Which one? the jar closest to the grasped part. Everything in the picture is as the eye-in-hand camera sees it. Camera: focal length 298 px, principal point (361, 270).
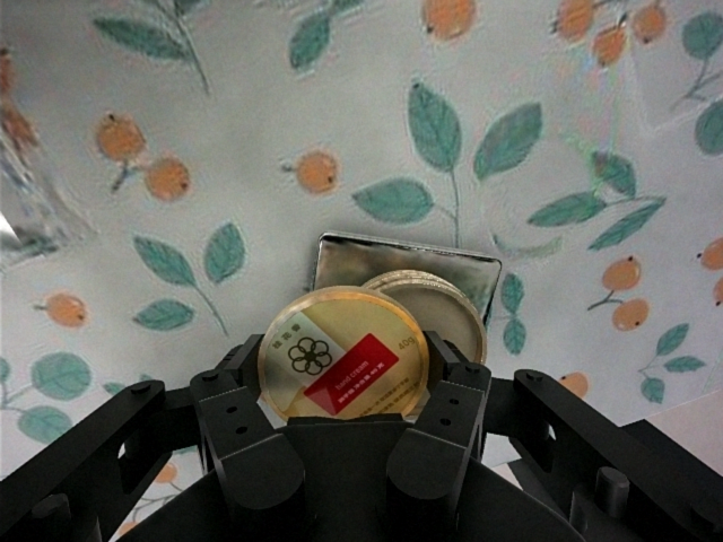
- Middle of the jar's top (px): (413, 355)
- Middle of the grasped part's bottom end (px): (345, 362)
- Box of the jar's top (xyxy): [336, 282, 487, 421]
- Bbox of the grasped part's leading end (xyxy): [261, 285, 426, 428]
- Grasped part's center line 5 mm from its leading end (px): (345, 369)
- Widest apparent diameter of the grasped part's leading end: 165 px
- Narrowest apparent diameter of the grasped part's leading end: 142 px
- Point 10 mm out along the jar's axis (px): (418, 367)
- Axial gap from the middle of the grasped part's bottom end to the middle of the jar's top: 3 mm
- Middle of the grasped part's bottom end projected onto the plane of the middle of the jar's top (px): (345, 358)
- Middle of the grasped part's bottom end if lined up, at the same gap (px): (414, 359)
